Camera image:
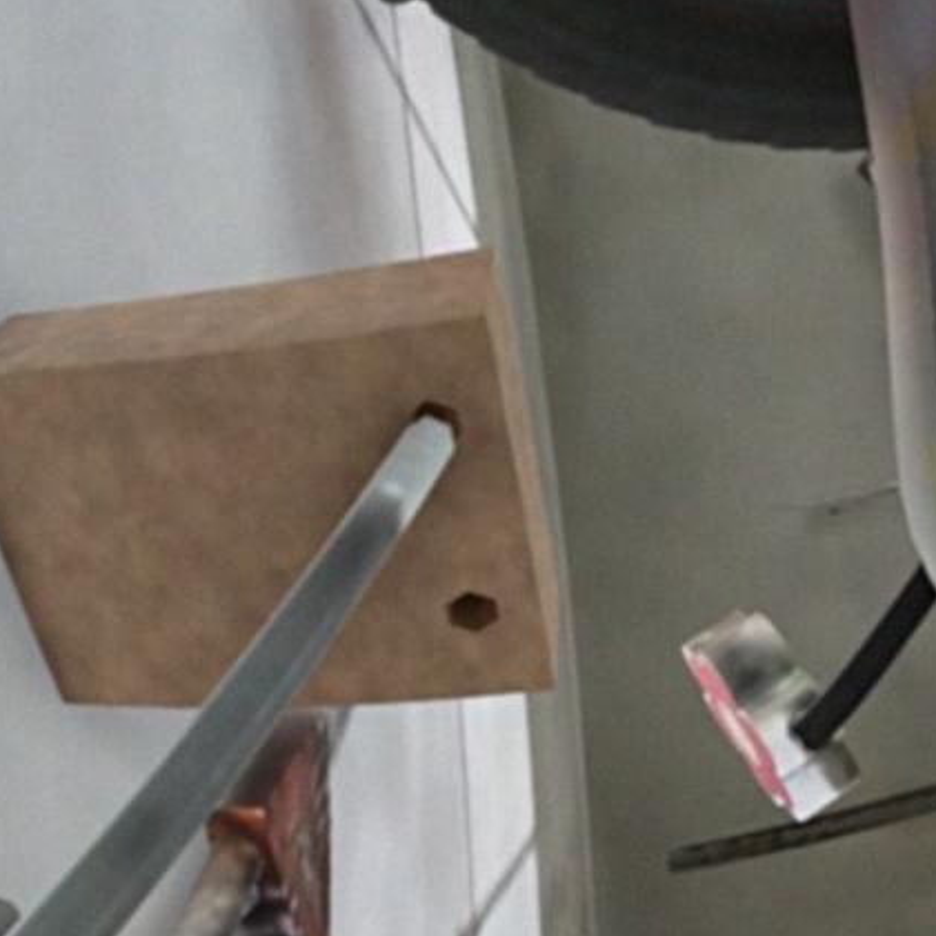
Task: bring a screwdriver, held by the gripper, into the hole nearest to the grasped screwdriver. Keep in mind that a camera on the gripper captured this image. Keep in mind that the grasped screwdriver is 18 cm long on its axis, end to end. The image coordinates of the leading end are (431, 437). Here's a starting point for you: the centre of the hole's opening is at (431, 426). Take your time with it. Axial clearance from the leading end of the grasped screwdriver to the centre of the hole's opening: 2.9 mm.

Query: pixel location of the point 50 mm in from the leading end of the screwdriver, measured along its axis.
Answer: (264, 699)

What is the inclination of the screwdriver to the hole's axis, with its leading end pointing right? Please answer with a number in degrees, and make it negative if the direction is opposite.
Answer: 11

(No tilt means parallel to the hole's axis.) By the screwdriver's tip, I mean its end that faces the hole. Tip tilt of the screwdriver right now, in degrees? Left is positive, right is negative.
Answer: -11°

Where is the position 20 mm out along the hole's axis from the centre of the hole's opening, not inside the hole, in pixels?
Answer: (413, 508)

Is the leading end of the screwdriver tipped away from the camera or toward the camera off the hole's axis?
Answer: toward

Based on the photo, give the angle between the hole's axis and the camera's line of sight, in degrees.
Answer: 29°

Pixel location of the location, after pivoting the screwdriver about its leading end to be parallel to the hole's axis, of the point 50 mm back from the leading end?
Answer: (369, 702)

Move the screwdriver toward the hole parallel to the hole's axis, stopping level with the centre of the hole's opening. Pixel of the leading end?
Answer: (433, 426)

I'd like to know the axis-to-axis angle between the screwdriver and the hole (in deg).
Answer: 11°
